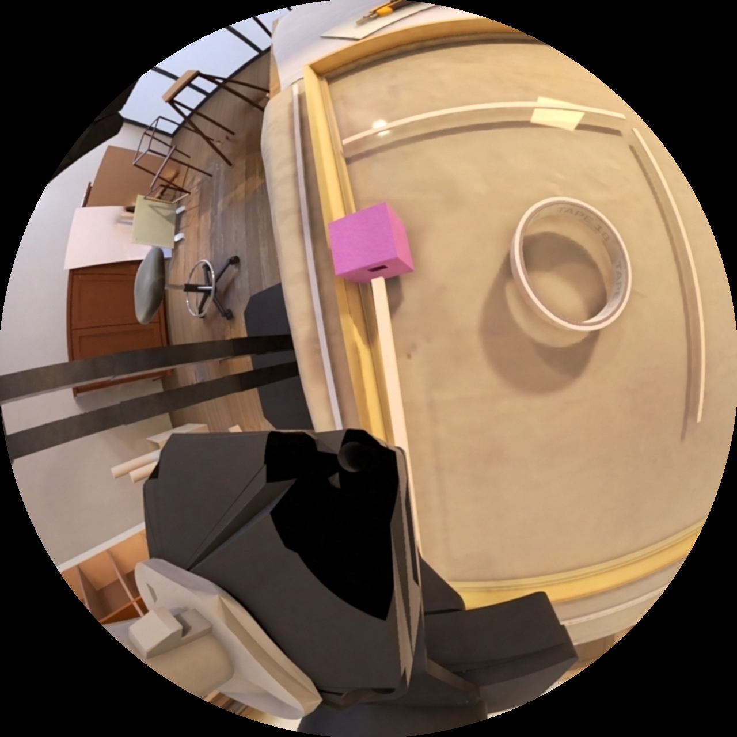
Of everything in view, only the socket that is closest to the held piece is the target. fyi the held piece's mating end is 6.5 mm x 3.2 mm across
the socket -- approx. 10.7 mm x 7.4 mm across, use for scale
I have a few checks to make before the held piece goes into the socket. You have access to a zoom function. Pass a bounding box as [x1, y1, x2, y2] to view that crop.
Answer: [320, 220, 440, 340]
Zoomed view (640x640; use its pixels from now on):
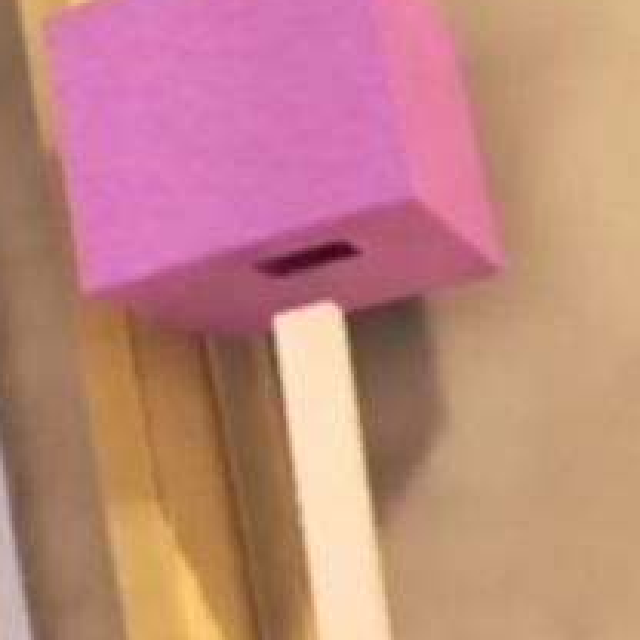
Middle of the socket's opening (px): (308, 259)
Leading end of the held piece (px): (306, 313)
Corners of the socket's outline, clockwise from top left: (248, 265), (342, 239), (366, 254), (275, 278)
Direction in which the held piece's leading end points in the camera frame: [-0.17, -0.99, 0.01]
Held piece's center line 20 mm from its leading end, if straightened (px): (343, 515)
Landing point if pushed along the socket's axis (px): (289, 221)
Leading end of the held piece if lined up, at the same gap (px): (323, 343)

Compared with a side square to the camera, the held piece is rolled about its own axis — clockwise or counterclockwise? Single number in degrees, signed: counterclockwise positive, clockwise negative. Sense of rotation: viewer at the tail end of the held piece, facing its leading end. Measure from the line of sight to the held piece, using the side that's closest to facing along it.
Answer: 20

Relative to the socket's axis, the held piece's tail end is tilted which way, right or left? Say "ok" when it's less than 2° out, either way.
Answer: ok

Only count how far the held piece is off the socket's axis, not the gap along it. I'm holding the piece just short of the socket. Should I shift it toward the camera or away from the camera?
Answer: I should shift it away from the camera.

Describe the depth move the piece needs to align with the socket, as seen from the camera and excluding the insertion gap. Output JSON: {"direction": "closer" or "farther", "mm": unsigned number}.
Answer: {"direction": "farther", "mm": 14}

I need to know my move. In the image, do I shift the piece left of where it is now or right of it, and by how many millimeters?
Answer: Right of it, 1 mm

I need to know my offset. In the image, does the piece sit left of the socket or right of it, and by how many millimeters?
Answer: Left of it, 1 mm

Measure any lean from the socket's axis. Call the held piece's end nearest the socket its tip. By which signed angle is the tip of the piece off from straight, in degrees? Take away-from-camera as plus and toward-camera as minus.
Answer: +5°
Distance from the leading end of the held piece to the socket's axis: 14 mm
